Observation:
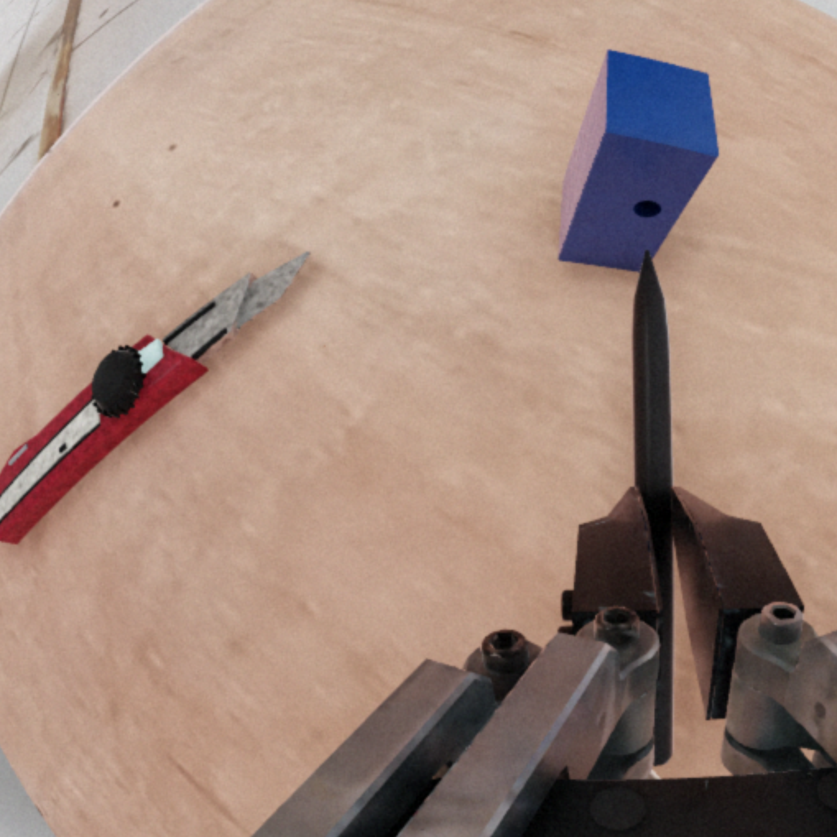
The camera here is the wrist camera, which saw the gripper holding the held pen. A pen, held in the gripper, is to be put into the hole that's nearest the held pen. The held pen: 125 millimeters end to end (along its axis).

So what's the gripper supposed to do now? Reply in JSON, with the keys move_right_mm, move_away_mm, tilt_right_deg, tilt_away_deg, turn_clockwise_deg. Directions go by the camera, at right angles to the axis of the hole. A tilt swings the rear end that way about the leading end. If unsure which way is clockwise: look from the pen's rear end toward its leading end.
{"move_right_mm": 0.2, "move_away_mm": 1.8, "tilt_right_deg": -1, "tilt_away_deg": -7, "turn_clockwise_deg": 0}
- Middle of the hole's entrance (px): (647, 209)
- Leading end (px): (647, 250)
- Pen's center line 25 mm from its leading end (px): (650, 342)
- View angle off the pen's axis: 62°
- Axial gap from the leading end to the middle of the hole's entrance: 15.2 mm
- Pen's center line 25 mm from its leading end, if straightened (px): (648, 337)
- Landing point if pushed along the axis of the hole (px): (646, 204)
